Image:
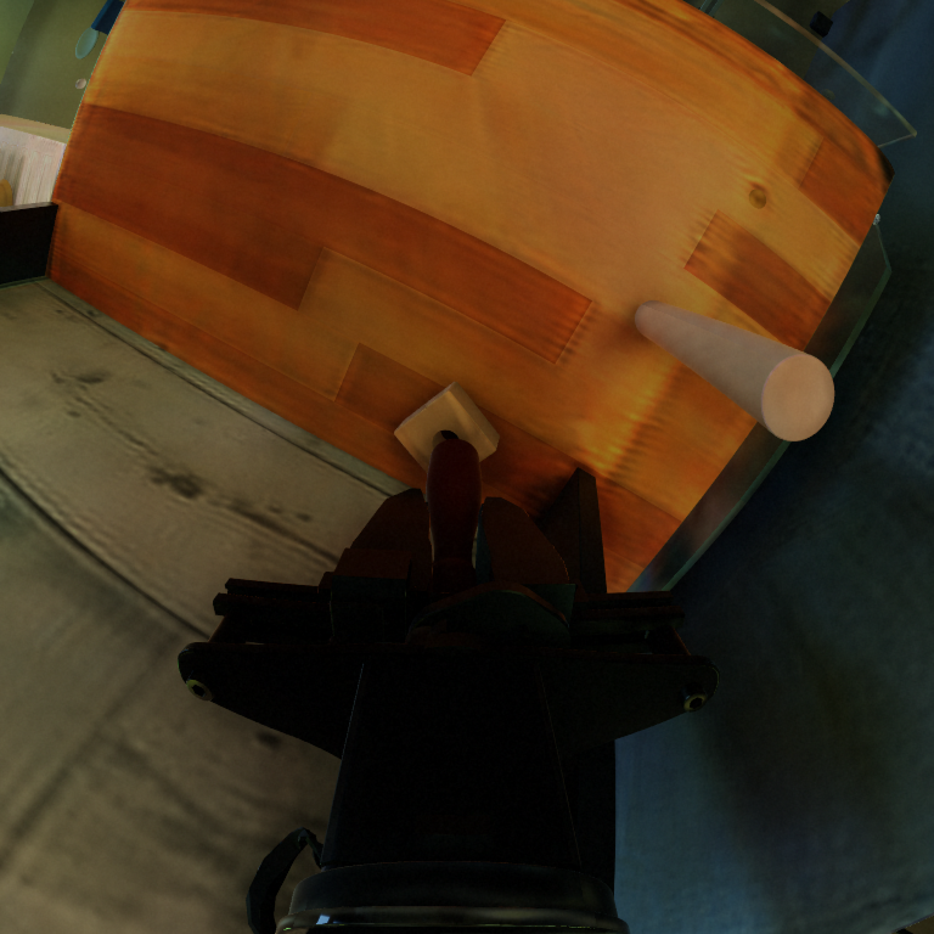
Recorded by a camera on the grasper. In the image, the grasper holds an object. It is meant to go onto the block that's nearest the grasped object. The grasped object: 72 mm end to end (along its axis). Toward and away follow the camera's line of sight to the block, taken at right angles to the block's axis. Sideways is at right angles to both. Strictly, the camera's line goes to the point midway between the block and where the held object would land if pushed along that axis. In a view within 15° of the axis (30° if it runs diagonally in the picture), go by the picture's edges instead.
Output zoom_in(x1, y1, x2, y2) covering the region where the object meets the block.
zoom_in(330, 320, 620, 610)
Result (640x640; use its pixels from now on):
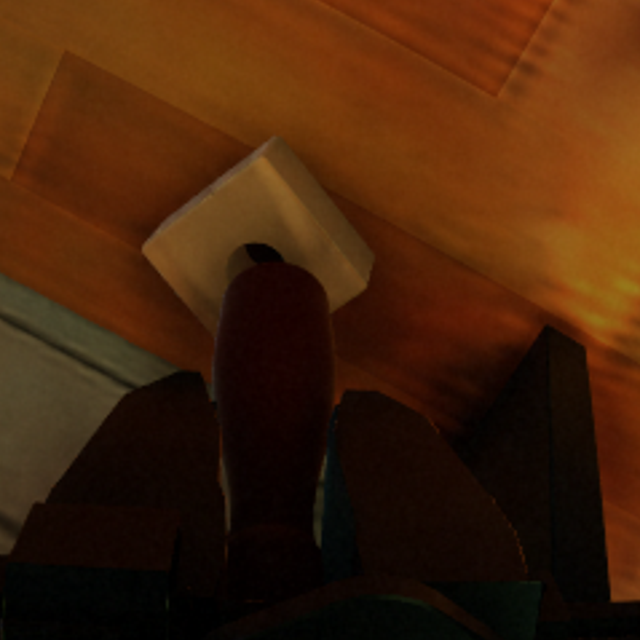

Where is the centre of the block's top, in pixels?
[251, 268]

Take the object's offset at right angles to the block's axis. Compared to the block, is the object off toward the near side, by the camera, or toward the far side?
Toward the near side, 3.2 mm.

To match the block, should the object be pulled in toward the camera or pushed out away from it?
Pushed out

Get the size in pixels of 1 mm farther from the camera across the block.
5.2

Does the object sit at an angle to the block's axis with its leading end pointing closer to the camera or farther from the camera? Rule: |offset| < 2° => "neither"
Closer

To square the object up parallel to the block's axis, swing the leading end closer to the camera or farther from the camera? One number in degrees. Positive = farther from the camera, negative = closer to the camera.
7

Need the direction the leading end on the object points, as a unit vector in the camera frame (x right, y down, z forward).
[-0.01, -0.59, 0.81]

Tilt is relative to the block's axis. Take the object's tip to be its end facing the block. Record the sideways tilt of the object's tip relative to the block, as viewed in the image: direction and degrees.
Left, 13°

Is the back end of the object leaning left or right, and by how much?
Right, 13°

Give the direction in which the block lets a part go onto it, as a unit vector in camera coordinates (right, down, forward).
[0.15, -0.40, 0.91]

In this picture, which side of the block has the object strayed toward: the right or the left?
It has strayed toward the right.

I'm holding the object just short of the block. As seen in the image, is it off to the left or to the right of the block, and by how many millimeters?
To the right, 6.4 mm

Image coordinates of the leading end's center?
[275, 304]

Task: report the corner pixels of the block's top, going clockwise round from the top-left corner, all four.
[137, 249], [262, 153], [369, 288], [242, 374]
